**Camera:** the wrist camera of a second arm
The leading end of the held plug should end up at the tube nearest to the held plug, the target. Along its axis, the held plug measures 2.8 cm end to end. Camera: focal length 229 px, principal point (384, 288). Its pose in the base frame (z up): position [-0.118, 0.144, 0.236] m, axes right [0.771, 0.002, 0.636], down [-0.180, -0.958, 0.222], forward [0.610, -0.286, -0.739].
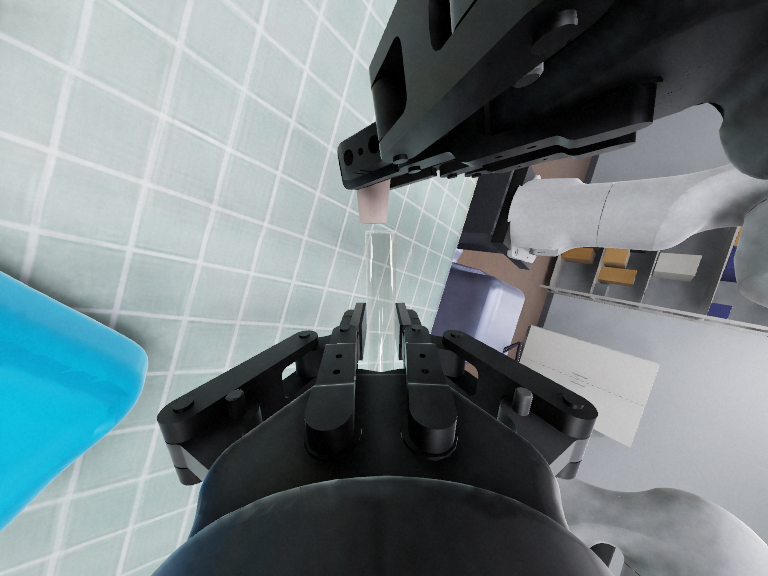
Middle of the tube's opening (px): (381, 231)
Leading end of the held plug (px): (373, 223)
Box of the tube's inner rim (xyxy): [367, 230, 395, 231]
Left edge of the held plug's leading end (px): (359, 223)
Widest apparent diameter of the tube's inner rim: 28 px
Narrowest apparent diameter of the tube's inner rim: 2 px
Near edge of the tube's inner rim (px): (381, 231)
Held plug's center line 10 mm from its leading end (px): (373, 204)
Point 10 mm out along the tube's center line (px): (381, 213)
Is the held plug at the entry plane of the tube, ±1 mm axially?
No
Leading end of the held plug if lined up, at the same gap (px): (381, 223)
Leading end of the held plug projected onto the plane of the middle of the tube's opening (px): (373, 231)
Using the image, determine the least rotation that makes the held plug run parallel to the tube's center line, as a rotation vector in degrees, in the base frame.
[0, 0, 0]
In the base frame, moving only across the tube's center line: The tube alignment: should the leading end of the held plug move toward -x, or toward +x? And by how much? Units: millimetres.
+x, 6 mm
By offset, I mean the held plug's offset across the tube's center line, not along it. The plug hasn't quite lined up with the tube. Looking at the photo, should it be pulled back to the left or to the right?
It should be pulled back to the right.
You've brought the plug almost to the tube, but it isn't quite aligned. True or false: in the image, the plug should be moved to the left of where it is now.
False
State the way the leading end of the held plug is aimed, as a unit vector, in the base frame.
[-0.01, -1.00, -0.01]
